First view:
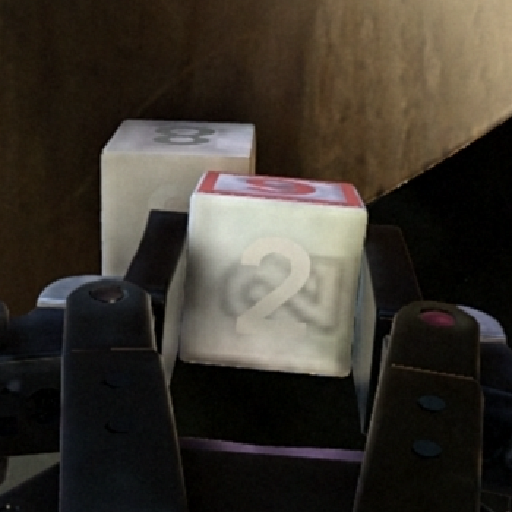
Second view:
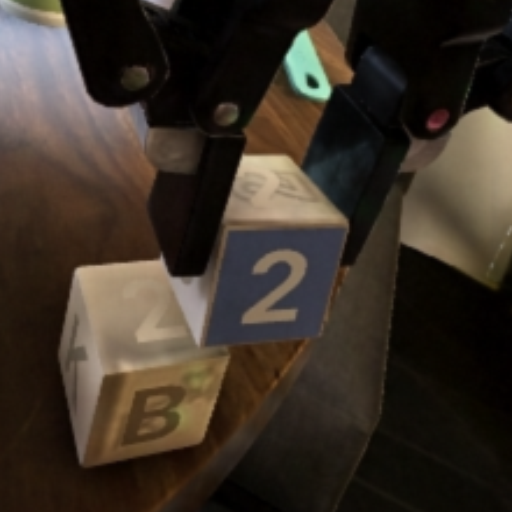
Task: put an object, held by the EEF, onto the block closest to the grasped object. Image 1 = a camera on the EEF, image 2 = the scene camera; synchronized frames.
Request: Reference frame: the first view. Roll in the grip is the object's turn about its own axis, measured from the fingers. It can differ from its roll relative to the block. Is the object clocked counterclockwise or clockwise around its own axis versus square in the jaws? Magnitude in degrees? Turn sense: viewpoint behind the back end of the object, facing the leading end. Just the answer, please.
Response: 1 degree clockwise
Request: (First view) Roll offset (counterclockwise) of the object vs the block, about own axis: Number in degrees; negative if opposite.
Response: -4
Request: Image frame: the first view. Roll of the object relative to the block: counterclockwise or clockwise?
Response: Clockwise
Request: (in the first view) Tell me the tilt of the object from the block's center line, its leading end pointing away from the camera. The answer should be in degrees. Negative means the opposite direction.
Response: 8
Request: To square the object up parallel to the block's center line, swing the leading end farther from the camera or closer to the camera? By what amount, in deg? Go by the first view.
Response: 8 degrees closer
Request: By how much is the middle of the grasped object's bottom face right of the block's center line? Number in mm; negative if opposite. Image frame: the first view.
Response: 19.8
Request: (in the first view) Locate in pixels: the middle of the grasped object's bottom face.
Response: (272, 252)
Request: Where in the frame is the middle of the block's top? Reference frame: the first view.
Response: (174, 225)
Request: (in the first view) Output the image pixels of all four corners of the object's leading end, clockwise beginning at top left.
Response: (203, 169), (356, 183), (340, 333), (190, 318)
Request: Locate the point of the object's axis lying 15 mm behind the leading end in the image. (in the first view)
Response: (271, 268)
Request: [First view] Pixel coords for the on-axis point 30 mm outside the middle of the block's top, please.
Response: (156, 278)
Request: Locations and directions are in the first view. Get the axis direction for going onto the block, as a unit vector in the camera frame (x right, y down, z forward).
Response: [0.05, -0.28, 0.96]
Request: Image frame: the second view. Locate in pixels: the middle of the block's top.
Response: (149, 308)
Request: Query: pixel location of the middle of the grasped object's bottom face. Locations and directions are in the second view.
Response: (235, 297)
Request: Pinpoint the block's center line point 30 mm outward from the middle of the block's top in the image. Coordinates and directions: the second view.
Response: (176, 203)
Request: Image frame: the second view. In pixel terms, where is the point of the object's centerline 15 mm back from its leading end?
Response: (247, 241)
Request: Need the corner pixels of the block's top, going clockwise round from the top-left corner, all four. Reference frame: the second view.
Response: (74, 265), (186, 254), (233, 355), (102, 375)
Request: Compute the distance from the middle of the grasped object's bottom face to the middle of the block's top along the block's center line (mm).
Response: 4.0
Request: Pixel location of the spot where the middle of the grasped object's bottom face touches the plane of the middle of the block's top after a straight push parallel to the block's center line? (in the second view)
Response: (231, 310)
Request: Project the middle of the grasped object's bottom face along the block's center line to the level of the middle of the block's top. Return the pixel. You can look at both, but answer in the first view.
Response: (272, 245)
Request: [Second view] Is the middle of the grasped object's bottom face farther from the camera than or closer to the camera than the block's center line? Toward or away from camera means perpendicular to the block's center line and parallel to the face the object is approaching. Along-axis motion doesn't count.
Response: Farther
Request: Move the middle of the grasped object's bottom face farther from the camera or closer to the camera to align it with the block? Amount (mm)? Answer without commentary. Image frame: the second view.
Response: 8.0 mm closer
